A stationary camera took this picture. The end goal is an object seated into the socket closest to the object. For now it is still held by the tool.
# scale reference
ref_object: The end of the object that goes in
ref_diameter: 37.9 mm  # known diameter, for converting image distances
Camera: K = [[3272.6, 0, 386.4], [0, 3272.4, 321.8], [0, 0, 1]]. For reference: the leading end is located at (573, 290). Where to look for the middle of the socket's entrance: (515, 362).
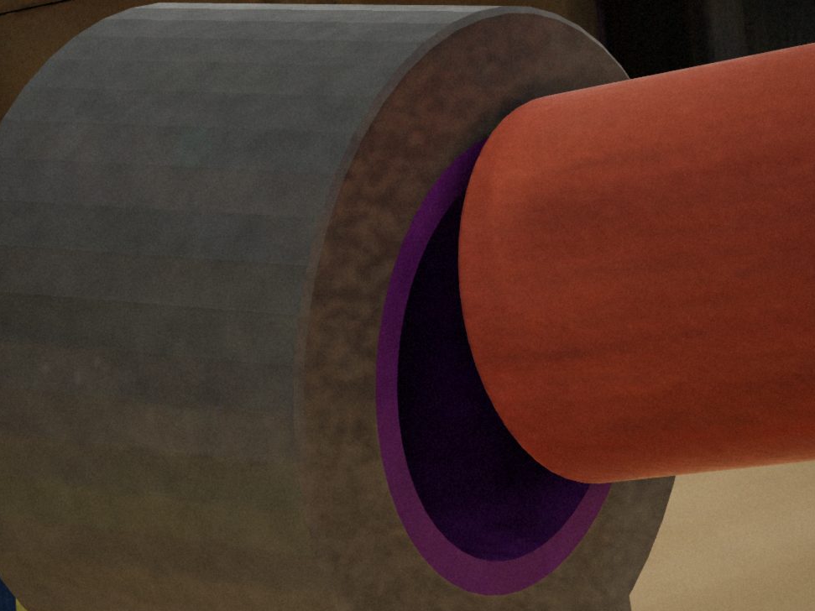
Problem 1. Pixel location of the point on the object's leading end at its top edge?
(559, 96)
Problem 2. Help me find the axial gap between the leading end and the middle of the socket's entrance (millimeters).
5
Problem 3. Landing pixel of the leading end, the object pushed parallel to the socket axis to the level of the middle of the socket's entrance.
(530, 287)
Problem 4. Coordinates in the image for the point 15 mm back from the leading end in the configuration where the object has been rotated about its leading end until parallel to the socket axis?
(709, 299)
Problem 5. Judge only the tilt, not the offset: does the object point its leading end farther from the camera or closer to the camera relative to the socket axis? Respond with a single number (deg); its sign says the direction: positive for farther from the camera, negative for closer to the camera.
3
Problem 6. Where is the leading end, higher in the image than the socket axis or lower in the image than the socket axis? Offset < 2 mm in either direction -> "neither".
Higher
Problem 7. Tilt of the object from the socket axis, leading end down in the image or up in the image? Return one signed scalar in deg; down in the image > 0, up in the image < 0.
10
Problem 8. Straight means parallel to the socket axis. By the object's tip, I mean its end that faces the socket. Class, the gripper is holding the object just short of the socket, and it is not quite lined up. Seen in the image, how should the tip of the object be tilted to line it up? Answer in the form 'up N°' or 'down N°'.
up 10°
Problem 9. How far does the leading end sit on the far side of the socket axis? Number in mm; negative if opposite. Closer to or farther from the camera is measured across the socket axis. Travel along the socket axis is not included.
2
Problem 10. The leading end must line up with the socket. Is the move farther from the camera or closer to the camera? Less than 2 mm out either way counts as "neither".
neither
